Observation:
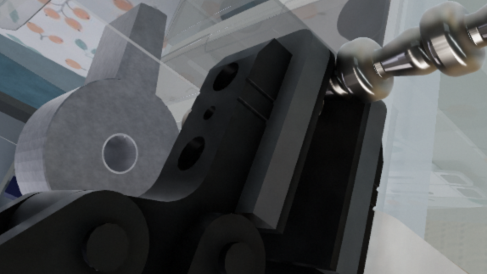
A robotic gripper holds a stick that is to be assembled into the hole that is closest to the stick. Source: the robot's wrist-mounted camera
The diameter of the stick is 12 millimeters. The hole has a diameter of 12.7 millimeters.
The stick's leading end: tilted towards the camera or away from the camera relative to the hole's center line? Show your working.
Leading end at (196, 130)
50 mm back along its center line: (365, 69)
If it were straight, that would be at (362, 102)
The difference has a component of 11.9 px away from the camera
At about 3.2 px/mm, that's 11.9 / 3.2 = 3.7 mm
Its tail end leans asin(3.7 / 50) = 4° that way, so its leading end points towards the camera
=> Towards
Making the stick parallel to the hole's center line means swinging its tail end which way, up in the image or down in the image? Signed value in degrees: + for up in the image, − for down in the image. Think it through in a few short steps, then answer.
Leading end at (196, 130)
50 mm back along its center line: (365, 69)
If it were straight, that would be at (362, 102)
The difference has a component of 32.7 px up in the image
At about 5.54 px/mm, that's 32.7 / 5.54 = 5.9 mm
Its tail end leans asin(5.9 / 50) = 7° that way, so its leading end points down in the image
=> -7
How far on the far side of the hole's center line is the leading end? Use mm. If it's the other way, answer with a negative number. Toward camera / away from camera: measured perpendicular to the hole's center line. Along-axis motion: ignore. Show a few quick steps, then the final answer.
Leading end at (196, 130), hole at (120, 153)
Gap along the axis ≈ 49.8 mm
Pushed straight in, it lands at (113, 144)
Its miss has a component of 6.0 px towards the camera
Scale that way ≈ 2.59 px/mm
Offset = 6.0 / 2.59 = 2.3 mm
=> -2.3
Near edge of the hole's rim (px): (103, 155)
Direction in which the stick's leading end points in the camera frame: [-0.62, 0.32, 0.72]
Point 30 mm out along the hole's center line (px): (165, 147)
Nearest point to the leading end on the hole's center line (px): (205, 142)
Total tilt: 8 deg
